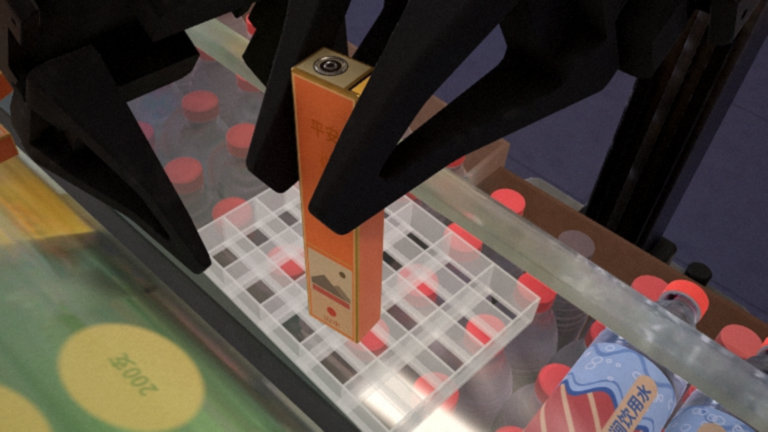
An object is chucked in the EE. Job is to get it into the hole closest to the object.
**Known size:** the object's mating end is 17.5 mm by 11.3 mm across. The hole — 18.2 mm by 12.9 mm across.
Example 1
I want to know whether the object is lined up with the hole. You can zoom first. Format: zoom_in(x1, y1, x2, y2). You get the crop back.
zoom_in(240, 200, 470, 430)
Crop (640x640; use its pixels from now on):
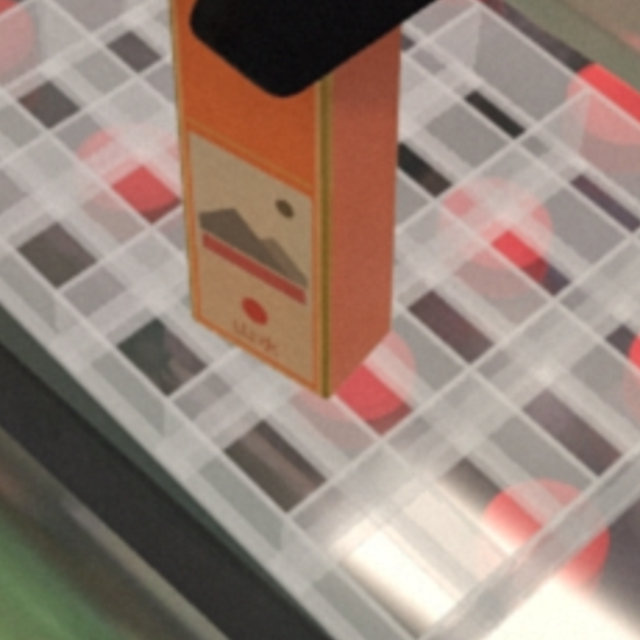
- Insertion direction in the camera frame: [-0.07, 0.68, 0.73]
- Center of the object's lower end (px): (291, 326)
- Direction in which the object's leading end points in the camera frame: [-0.03, 0.72, 0.70]
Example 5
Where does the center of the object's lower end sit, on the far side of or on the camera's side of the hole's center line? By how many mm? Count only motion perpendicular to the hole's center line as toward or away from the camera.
1.6 mm to the camera's side
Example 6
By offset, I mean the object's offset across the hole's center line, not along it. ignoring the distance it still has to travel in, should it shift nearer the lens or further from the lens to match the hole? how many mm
further from the lens, 1.6 mm
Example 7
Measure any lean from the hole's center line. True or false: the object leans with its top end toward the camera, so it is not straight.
False
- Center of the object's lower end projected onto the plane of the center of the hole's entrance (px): (286, 433)
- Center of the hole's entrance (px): (274, 420)
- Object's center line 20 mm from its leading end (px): (288, 194)
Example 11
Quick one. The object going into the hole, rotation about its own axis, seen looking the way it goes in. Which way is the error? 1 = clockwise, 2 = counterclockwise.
2
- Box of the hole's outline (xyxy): [173, 335, 375, 510]
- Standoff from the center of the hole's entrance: 20.1 mm
